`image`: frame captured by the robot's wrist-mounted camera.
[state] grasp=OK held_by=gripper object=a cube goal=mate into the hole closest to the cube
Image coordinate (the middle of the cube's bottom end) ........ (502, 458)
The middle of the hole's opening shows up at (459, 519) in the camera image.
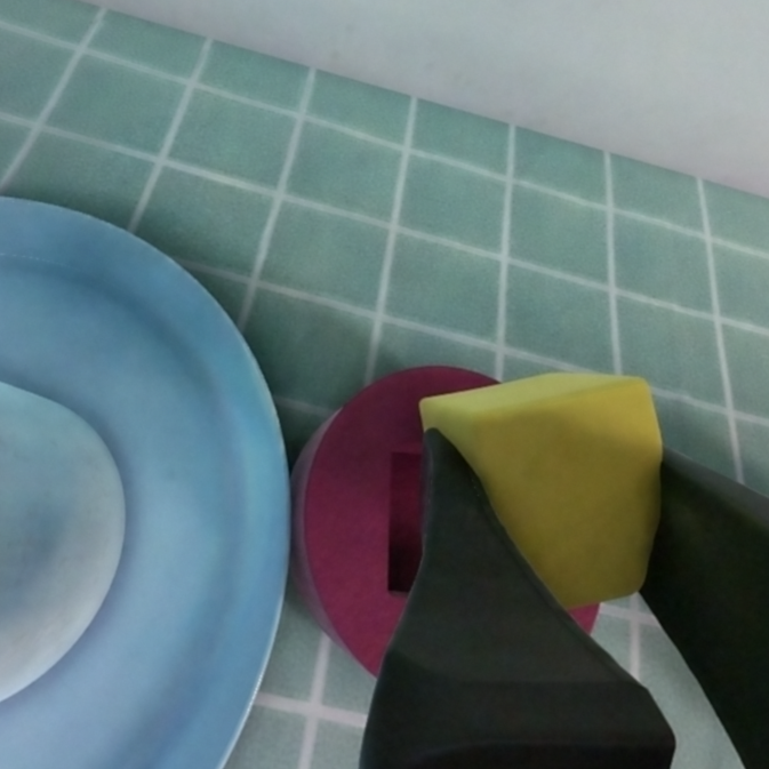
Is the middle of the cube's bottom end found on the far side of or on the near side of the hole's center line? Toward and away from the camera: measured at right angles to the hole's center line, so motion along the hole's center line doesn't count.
Far side
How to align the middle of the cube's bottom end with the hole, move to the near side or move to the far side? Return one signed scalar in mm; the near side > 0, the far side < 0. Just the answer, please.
5.3
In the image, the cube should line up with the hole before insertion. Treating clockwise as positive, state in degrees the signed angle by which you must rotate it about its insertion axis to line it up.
+16°
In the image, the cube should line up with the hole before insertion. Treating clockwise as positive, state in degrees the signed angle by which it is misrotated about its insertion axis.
-16°
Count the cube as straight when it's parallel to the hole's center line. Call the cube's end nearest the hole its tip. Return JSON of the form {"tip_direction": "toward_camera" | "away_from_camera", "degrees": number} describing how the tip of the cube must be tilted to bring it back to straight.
{"tip_direction": "toward_camera", "degrees": 8}
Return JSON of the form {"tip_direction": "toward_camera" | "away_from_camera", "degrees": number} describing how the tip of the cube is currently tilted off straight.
{"tip_direction": "away_from_camera", "degrees": 8}
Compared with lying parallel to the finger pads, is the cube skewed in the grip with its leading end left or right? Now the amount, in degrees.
5° left
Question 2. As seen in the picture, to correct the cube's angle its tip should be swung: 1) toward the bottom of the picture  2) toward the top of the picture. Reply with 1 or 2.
1
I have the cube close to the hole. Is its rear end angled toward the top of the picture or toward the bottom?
Bottom
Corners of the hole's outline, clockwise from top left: (390, 435), (522, 452), (535, 610), (387, 597)
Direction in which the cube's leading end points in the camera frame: [-0.07, 0.15, 0.99]
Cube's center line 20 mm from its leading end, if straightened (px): (553, 446)
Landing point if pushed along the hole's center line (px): (467, 466)
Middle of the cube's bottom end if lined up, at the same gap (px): (495, 517)
